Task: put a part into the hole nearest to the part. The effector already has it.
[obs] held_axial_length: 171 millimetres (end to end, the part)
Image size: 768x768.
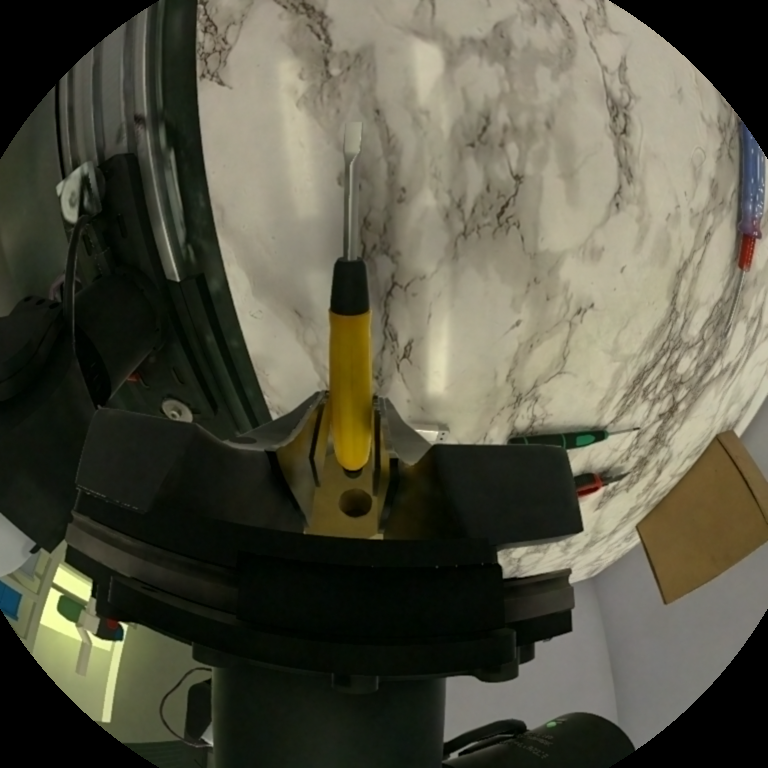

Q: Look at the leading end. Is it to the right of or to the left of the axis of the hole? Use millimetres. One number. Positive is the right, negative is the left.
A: -1
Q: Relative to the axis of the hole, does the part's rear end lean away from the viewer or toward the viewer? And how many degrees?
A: away, 1°
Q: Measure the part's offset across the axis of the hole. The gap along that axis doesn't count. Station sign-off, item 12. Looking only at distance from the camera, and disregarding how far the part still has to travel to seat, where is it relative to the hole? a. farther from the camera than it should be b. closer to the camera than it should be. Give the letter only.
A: a
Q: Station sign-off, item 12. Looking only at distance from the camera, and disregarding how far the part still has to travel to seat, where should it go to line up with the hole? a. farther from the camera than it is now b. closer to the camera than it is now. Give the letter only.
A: b
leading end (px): (353, 473)
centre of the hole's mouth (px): (355, 502)
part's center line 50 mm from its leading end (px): (351, 412)
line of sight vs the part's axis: 36°
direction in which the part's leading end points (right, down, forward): [-0.05, 0.79, 0.61]
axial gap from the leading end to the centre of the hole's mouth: 29 mm
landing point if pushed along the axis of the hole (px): (354, 498)
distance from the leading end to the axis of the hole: 3 mm
